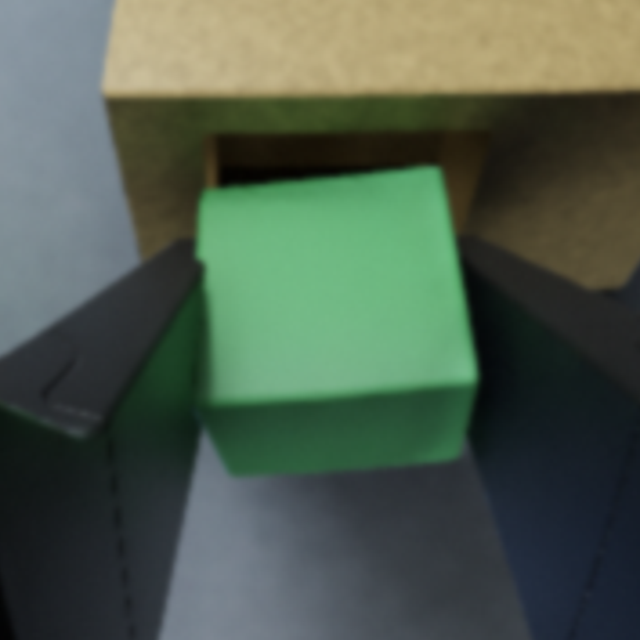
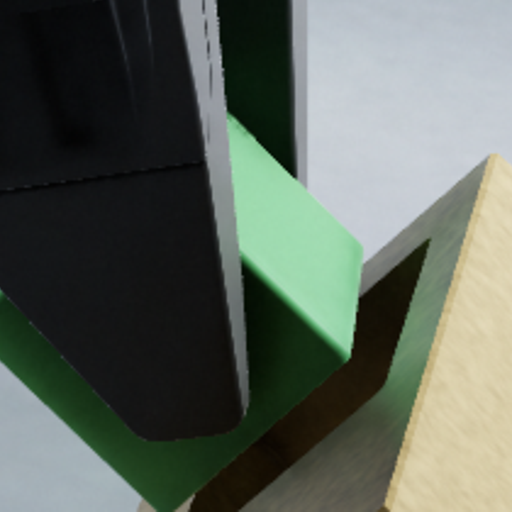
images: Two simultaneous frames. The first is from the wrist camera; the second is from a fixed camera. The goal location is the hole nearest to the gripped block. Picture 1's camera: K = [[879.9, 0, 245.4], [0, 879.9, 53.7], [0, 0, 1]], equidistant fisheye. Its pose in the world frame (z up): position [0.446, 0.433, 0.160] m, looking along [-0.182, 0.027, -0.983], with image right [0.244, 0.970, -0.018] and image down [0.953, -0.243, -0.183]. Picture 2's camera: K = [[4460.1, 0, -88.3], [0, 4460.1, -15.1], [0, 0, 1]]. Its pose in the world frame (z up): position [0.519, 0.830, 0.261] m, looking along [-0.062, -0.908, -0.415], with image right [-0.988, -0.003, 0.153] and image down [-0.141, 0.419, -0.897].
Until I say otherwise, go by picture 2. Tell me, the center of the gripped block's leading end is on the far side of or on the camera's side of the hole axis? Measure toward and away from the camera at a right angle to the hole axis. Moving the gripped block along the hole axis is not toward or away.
Far side
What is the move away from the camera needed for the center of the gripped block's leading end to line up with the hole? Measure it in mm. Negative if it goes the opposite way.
-2.5
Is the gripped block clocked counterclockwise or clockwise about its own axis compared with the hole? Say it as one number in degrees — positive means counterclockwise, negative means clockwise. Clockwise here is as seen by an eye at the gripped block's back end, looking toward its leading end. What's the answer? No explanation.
7
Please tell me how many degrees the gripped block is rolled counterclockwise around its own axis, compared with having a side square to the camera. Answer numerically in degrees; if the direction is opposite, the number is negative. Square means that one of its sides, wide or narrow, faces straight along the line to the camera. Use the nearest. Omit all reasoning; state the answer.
-19
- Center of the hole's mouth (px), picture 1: (341, 205)
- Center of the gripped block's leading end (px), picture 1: (327, 226)
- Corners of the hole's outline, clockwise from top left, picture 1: (201, 133), (494, 129), (451, 261), (214, 265)
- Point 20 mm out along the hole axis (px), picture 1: (350, 346)
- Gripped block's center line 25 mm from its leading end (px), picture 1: (339, 405)
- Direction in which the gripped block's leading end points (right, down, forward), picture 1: [-0.01, -0.71, 0.70]
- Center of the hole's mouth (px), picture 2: (301, 400)
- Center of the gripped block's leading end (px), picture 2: (276, 391)
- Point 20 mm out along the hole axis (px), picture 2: (157, 265)
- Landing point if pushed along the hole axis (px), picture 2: (290, 403)
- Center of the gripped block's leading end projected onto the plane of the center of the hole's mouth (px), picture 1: (326, 214)
